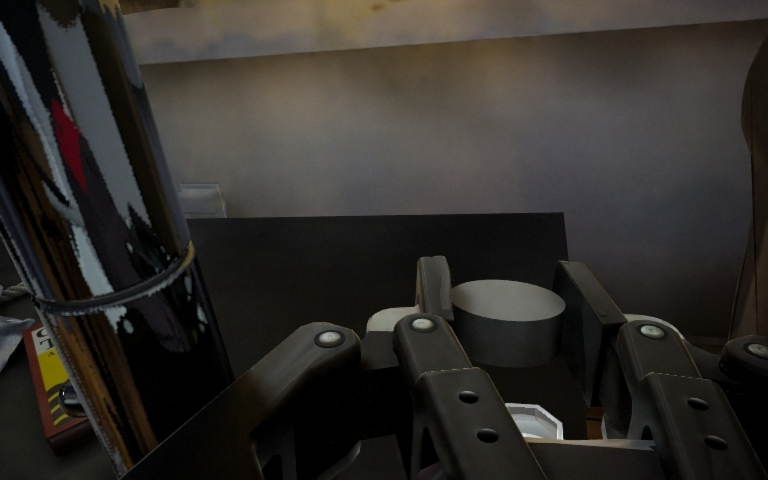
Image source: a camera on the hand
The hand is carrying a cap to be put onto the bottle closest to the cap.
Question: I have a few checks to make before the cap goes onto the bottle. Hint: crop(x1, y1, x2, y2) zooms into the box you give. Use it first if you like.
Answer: crop(380, 220, 640, 480)
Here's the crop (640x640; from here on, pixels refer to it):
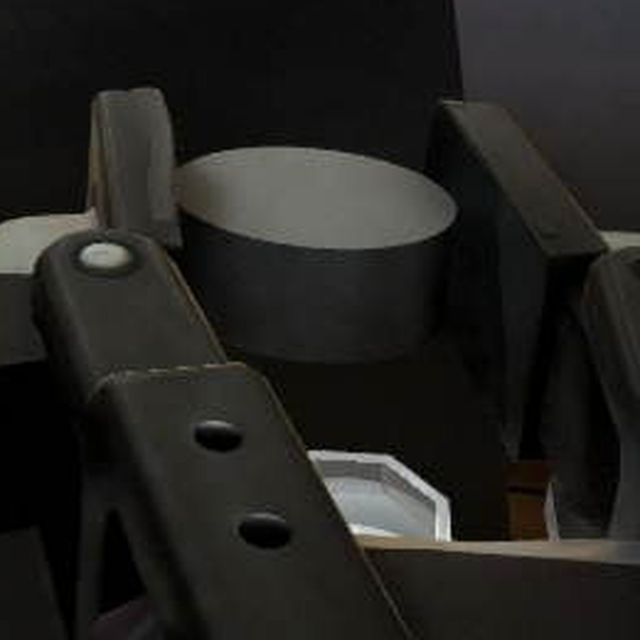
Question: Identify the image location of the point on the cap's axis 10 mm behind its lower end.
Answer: (308, 211)
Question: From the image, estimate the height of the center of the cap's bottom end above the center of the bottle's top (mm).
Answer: 33.7
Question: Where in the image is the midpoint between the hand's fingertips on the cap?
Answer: (291, 174)
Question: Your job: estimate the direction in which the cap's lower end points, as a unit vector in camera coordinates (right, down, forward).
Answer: [-0.02, 0.96, 0.27]
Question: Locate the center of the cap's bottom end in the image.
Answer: (301, 298)
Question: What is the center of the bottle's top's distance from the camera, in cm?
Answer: 18.9 cm
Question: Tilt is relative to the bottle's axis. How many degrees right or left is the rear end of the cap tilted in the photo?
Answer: 6° right.
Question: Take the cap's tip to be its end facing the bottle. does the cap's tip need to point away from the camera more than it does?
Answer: yes
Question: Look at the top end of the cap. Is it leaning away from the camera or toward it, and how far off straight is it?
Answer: Away from the camera, 15 degrees
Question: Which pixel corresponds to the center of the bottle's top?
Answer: (348, 523)
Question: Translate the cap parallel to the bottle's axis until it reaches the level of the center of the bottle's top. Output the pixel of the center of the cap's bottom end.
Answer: (310, 523)
